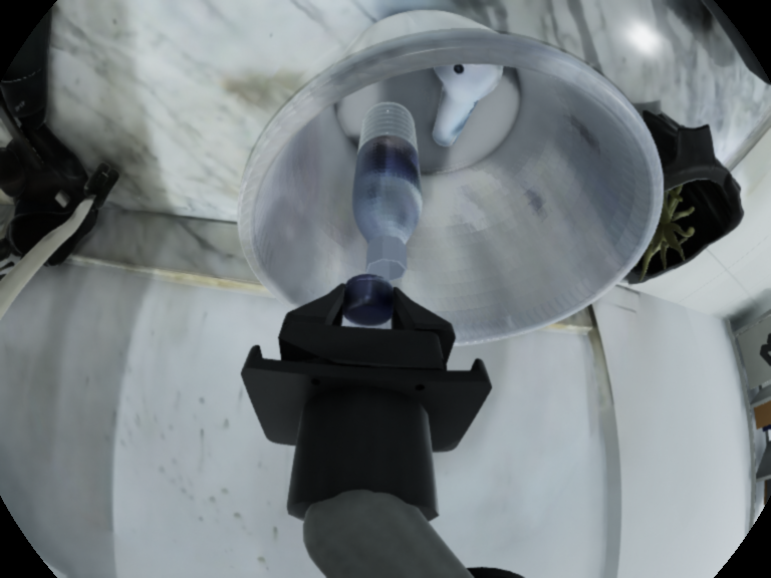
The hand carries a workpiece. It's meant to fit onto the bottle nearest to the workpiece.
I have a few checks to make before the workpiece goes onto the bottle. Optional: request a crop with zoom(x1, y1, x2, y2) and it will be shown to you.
zoom(310, 230, 430, 350)
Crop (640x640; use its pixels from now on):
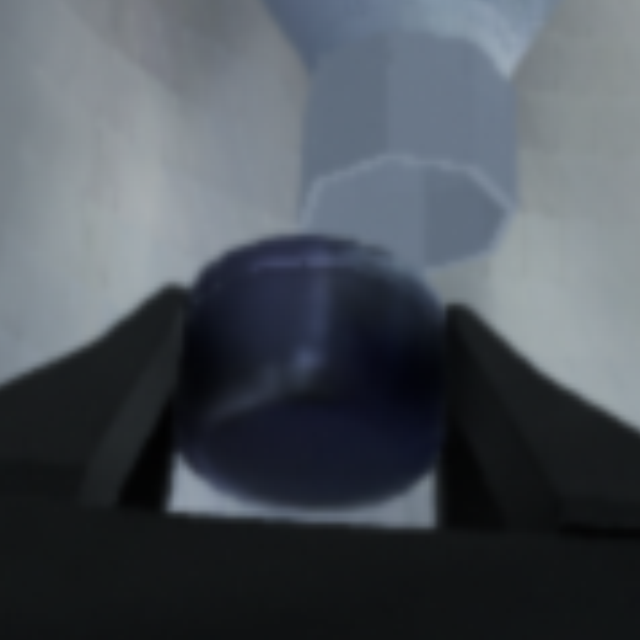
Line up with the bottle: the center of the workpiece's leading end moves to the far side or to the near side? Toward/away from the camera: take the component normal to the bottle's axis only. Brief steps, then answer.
Leading end at [315, 303], bottle at [407, 218]
Gap along the axis ≈ 9.4 mm
Pushed straight on, it lands at [318, 244]
Its miss has a component of 28.6 px to the far side
Scale that way ≈ 4.05 px/mm
Offset = 28.6 / 4.05 = 7.1 mm
So: near side
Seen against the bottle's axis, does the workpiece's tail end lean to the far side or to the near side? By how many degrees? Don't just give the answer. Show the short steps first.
If it were straight, the workpiece would be seen about 60° from end-on
It's seen about 54° from end-on
Its tail end leans 60 - 54 = 6° to the near side, so its leading end points to the far side
So: near side, 6 degrees
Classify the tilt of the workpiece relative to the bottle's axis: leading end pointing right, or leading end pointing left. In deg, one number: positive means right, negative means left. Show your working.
Leading end at [315, 303]
20 mm back along its center line: [307, 432]
If it were straight, that would be at [309, 439]
The difference has a component of 1.2 px left
At about 7.96 px/mm, that's 1.2 / 7.96 = 0.2 mm
Its tail end leans asin(0.2 / 20) = 1° that way, so its leading end points right
So: 1
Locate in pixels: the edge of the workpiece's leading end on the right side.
[441, 308]
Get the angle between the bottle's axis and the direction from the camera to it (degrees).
57 degrees
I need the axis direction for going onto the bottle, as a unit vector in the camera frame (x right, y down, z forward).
[0.01, -0.87, 0.50]
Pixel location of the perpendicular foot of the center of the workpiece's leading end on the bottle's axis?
[406, 279]
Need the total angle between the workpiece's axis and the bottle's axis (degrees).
6 degrees
